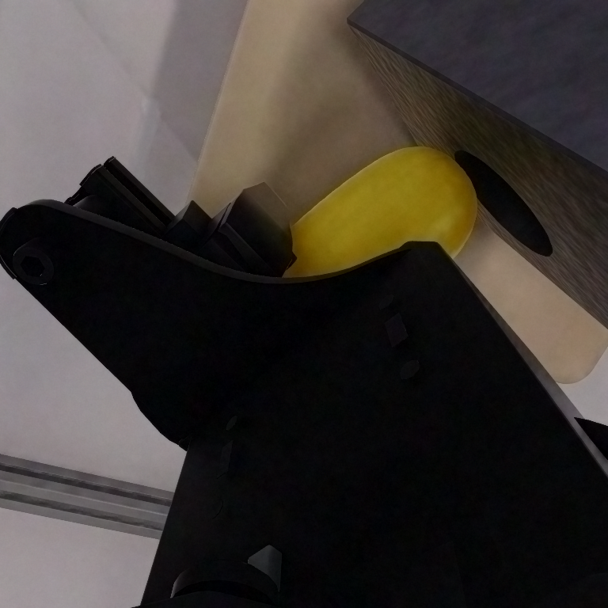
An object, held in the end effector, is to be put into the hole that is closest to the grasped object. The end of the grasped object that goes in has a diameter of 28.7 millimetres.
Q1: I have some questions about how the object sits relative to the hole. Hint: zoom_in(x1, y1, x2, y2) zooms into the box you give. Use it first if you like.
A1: zoom_in(238, 0, 608, 370)
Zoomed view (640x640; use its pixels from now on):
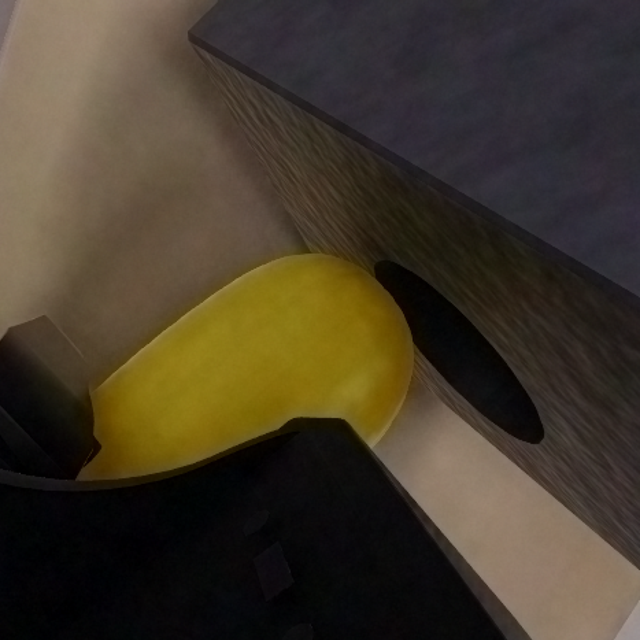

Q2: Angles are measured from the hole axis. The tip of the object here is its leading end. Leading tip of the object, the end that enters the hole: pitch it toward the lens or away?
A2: Toward the lens

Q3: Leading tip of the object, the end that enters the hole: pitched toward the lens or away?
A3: Away

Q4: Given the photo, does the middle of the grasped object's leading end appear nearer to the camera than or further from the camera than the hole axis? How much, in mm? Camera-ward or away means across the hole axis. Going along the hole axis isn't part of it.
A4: Further, 3.7 mm

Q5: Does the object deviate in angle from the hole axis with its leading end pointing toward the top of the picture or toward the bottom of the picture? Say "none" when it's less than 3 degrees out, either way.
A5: none
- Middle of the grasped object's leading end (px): (381, 293)
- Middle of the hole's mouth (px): (454, 353)
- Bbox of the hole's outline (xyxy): [374, 260, 544, 443]
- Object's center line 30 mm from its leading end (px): (211, 445)
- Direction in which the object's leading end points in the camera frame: [0.74, -0.66, -0.12]
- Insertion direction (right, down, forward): [0.74, -0.64, -0.19]
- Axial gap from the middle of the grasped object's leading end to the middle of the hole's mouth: 1.1 mm
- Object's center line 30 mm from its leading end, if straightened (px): (209, 442)
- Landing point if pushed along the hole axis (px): (388, 287)
